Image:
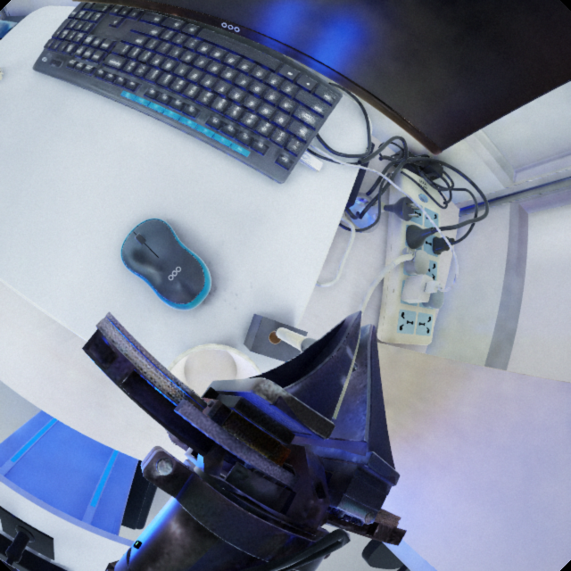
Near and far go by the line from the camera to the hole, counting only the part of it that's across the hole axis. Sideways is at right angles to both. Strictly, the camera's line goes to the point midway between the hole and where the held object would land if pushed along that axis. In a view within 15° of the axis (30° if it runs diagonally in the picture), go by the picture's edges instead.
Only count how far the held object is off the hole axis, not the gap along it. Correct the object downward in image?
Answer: Yes

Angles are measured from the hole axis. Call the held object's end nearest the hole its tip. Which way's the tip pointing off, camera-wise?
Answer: Away from the camera.

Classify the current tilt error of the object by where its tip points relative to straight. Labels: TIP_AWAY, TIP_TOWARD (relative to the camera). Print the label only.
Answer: TIP_AWAY
